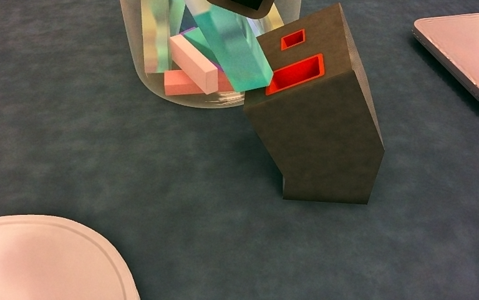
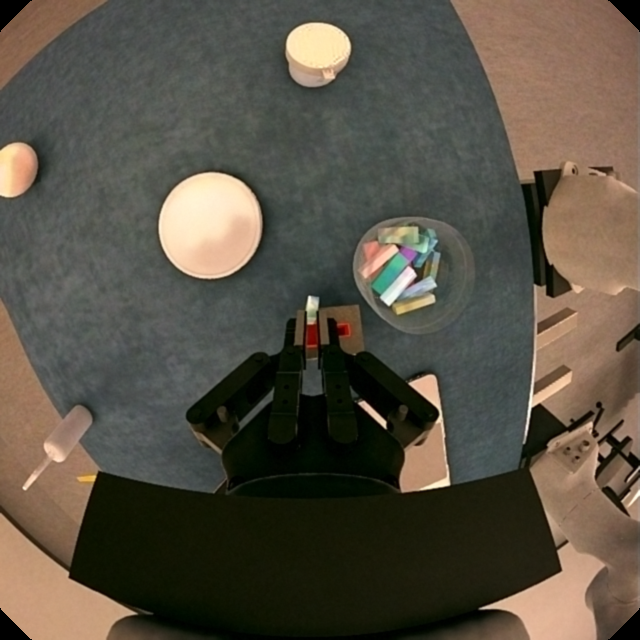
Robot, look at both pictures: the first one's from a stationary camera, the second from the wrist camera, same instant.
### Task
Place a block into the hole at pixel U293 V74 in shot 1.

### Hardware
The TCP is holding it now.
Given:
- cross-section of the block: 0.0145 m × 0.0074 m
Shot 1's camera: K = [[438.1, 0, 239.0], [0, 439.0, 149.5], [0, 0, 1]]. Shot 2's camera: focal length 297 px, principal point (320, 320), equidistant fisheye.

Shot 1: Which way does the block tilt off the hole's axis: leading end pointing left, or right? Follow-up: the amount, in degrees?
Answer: Left, 1°
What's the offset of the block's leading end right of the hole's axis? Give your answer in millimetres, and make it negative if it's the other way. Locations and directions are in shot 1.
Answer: -14.5
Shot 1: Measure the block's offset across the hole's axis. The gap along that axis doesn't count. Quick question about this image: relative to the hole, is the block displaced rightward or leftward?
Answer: It's displaced leftward.
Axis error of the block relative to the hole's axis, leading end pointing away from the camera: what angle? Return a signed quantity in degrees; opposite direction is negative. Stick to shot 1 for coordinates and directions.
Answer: -1
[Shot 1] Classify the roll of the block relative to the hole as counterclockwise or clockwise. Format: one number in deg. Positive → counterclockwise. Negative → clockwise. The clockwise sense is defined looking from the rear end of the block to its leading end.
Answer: -12
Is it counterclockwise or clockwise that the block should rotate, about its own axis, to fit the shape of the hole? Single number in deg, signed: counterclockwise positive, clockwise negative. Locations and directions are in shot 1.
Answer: 12
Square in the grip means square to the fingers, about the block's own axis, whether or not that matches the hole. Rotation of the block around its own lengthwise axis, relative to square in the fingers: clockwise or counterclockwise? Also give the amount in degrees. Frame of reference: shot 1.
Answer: Clockwise, 7°
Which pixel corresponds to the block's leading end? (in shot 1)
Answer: (254, 83)
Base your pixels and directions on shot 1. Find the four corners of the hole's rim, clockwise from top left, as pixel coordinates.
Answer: (270, 74), (318, 55), (320, 74), (269, 92)
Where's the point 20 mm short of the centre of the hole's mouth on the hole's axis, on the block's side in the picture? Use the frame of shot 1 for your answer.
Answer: (272, 29)
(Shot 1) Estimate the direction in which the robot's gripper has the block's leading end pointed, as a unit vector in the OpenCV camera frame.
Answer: [0.43, 0.69, 0.58]
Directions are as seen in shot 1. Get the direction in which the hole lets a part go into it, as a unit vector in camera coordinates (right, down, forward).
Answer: [0.45, 0.67, 0.58]
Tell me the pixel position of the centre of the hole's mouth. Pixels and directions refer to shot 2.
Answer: (312, 333)
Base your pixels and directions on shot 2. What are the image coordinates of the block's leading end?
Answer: (309, 315)
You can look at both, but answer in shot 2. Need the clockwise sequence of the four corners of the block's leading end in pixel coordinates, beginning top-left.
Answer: (306, 306), (314, 307), (312, 324), (303, 323)
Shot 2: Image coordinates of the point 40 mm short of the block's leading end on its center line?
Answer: (312, 307)
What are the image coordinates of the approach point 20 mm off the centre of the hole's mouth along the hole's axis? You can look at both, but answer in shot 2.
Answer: (313, 330)
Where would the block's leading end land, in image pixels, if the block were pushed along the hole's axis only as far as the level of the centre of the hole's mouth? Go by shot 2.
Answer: (309, 315)
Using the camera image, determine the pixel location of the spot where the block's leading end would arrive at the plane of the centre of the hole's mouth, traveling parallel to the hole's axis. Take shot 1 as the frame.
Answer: (258, 89)
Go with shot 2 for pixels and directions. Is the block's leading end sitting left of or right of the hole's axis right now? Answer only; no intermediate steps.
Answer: Left
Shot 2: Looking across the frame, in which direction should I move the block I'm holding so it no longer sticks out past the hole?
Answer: To the right.
